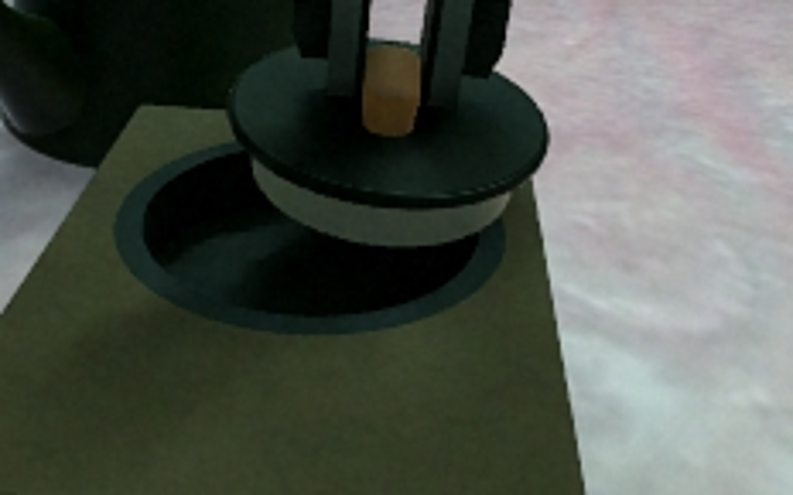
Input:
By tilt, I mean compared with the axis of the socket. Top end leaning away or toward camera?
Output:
toward
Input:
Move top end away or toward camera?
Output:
away
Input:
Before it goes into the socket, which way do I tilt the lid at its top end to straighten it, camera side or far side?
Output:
Far side
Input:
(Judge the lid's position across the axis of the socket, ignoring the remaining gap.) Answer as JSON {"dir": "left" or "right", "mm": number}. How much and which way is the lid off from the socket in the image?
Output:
{"dir": "right", "mm": 12.6}
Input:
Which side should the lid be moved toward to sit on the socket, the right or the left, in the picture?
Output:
left
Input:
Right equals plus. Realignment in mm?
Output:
-12.6 mm
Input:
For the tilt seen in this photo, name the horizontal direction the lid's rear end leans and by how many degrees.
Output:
Right, 3°
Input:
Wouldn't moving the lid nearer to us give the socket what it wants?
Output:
Yes
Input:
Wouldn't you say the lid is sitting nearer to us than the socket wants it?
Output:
No
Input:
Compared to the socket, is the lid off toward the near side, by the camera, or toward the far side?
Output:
Toward the far side, 12.4 mm.
